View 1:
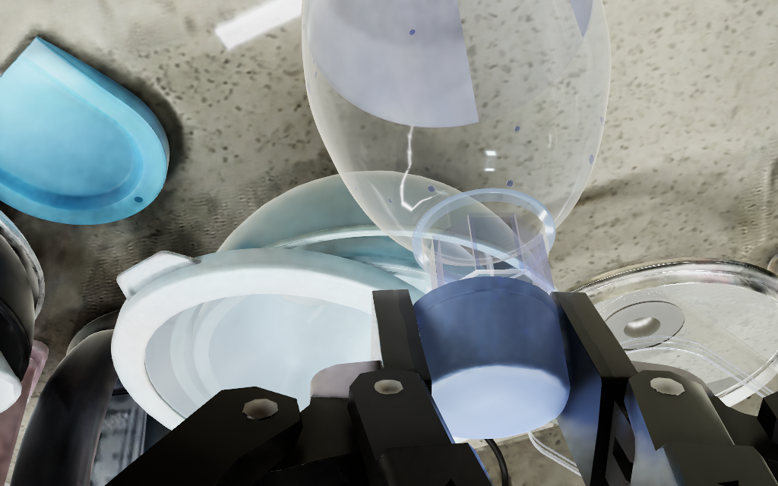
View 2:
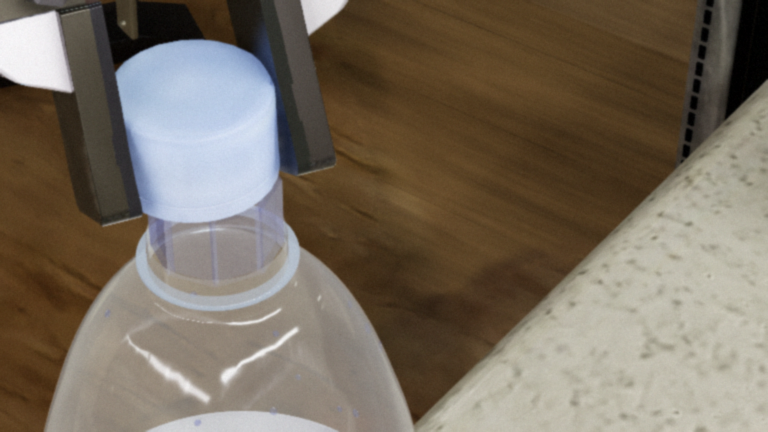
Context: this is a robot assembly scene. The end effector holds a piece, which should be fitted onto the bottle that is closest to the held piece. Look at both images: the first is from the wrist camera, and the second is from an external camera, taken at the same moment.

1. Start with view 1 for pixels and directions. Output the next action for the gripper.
Move the piece 3 mm right. Then slide it straight on.
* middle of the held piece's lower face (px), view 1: (481, 321)
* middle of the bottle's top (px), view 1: (493, 305)
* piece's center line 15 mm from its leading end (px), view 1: (488, 388)
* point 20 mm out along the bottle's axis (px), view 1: (507, 392)
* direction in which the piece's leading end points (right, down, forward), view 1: [-0.03, -0.77, 0.63]
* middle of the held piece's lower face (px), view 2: (196, 168)
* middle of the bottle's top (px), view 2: (213, 181)
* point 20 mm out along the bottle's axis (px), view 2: (208, 92)
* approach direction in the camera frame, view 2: [-0.01, 0.77, 0.64]
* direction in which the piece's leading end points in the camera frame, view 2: [0.00, 0.75, 0.66]
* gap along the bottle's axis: 4 mm
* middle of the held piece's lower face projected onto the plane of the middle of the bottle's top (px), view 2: (197, 185)
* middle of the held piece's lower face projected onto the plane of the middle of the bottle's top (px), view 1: (478, 305)
